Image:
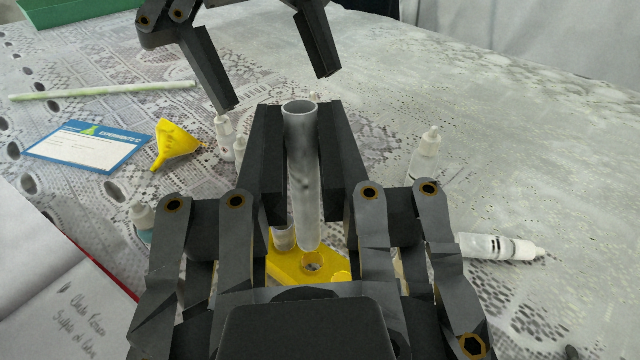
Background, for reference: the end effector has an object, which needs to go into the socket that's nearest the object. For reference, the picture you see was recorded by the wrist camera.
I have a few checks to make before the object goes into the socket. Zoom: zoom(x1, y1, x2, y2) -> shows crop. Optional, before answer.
zoom(240, 160, 400, 320)
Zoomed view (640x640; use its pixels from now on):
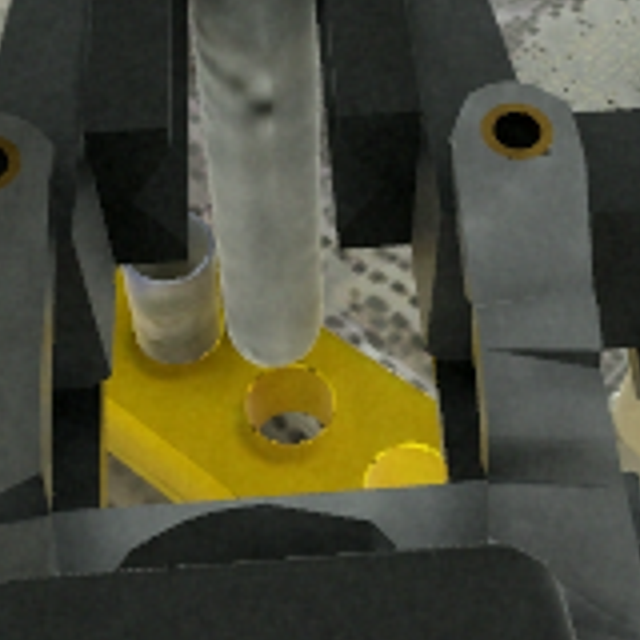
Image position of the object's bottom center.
(275, 340)
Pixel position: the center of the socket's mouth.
(290, 402)
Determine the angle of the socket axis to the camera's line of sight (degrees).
29
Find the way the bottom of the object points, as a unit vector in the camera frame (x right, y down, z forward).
[0.02, 0.78, 0.62]
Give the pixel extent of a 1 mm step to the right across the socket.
5.4
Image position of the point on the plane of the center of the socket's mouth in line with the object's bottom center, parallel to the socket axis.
(281, 425)
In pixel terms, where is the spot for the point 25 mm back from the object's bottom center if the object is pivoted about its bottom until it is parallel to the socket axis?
(269, 250)
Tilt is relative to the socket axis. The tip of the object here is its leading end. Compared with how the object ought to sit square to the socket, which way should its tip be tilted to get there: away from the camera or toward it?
Away from the camera
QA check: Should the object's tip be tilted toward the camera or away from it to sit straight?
The tip should be tilted 7° away from the camera.
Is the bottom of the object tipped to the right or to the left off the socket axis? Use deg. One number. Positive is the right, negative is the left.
0
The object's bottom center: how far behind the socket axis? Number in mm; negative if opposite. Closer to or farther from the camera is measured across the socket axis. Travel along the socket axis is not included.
-4.3
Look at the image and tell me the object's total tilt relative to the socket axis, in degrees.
7
